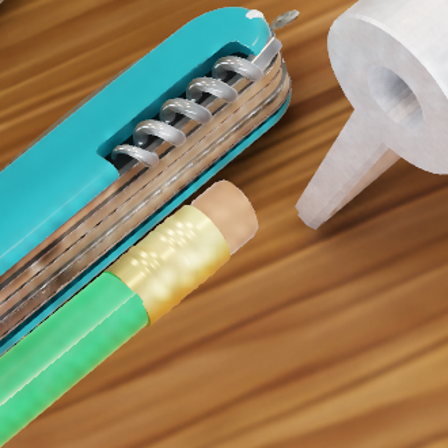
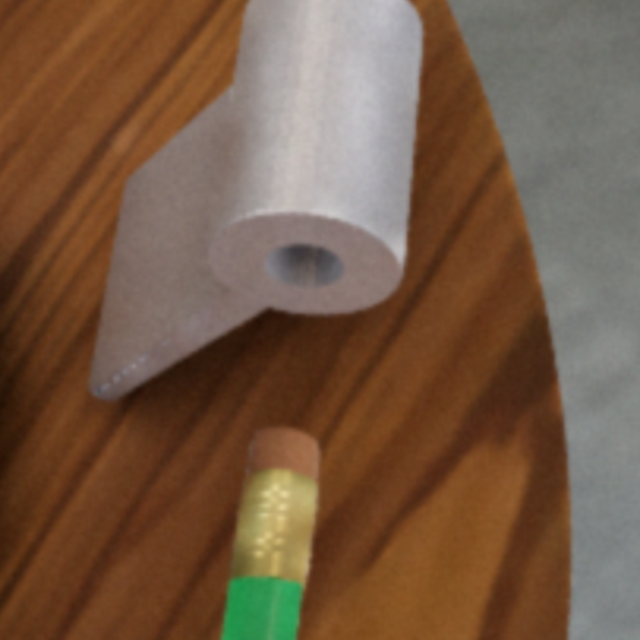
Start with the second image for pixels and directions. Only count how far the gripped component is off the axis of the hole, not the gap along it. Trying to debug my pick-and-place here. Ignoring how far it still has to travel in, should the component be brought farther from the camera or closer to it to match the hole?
Farther
